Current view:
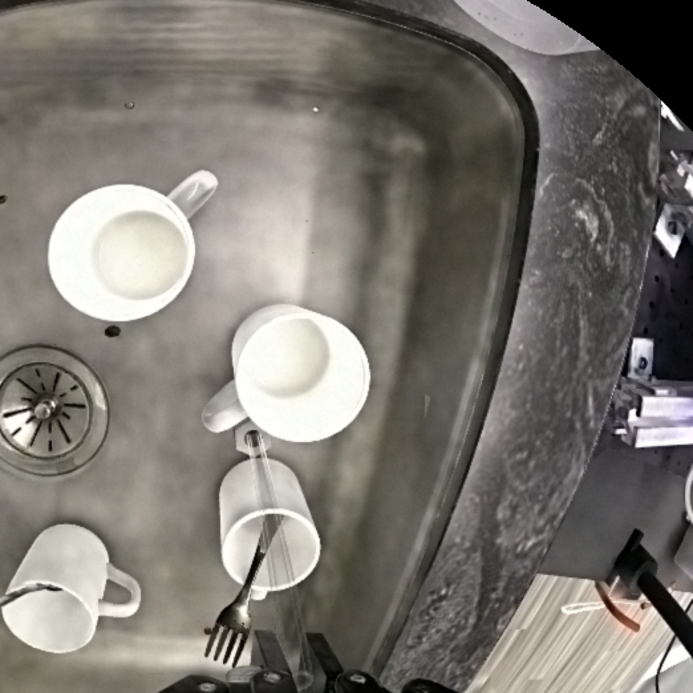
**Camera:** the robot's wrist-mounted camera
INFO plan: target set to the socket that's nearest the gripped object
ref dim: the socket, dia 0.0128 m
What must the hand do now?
Move the gripped object 1.8 mm away from the viewer. Then guide it straight in.
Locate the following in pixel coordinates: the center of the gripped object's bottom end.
[253, 437]
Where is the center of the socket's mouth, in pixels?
[253, 438]
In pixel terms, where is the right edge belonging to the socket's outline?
[262, 436]
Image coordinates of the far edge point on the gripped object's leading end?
[255, 443]
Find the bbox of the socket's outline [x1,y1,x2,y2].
[244, 430, 262, 447]
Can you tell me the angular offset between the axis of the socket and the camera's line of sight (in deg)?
22°
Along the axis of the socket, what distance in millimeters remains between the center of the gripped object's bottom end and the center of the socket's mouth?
Can't tell exactly at this size: roughly 0 to 18 mm. A closer look would settle it.
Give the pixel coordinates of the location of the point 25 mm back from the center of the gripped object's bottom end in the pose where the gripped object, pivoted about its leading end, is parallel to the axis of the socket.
[257, 450]
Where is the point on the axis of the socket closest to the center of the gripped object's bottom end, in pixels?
[253, 439]
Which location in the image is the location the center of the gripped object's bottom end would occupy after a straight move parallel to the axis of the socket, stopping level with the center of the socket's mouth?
[253, 436]
